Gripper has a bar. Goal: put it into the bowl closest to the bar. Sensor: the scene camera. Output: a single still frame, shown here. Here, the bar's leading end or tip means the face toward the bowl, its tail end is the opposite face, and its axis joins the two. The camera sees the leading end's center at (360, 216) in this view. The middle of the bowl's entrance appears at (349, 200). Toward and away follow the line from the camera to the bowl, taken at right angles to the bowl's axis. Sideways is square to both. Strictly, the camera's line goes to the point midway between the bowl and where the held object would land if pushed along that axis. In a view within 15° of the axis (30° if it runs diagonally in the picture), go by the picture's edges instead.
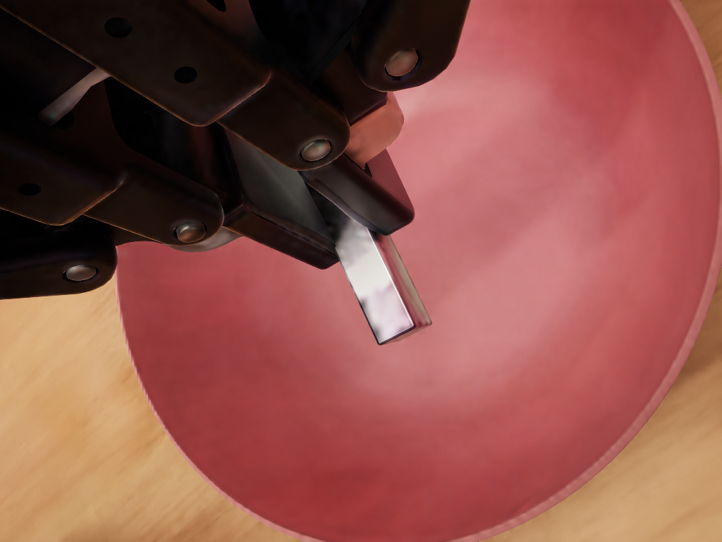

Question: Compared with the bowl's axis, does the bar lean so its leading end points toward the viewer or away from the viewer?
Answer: away

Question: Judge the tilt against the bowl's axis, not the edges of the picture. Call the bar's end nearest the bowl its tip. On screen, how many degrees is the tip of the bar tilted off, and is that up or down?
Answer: 5°, up

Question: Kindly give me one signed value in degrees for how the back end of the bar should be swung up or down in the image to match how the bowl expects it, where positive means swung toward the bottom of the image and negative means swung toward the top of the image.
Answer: -5°

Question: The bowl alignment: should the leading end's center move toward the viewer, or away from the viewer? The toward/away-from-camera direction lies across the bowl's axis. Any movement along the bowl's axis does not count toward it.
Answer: away

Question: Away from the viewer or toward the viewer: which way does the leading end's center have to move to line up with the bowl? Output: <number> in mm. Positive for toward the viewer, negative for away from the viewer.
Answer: -15.1

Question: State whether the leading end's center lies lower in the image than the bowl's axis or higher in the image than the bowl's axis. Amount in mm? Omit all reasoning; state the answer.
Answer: 2.5 mm lower

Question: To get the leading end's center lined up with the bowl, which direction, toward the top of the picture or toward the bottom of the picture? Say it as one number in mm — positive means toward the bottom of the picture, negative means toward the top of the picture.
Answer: -2.5

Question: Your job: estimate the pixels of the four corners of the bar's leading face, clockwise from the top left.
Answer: (293, 119), (324, 97), (434, 324), (397, 342)

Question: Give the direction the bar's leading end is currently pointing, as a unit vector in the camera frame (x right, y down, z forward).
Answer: [0.40, 0.01, 0.91]

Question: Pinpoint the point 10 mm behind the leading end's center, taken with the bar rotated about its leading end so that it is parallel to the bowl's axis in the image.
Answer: (337, 207)

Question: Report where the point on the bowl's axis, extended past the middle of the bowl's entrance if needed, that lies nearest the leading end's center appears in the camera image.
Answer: (313, 184)

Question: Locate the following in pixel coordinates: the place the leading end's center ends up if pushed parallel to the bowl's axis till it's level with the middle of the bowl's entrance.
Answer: (393, 231)
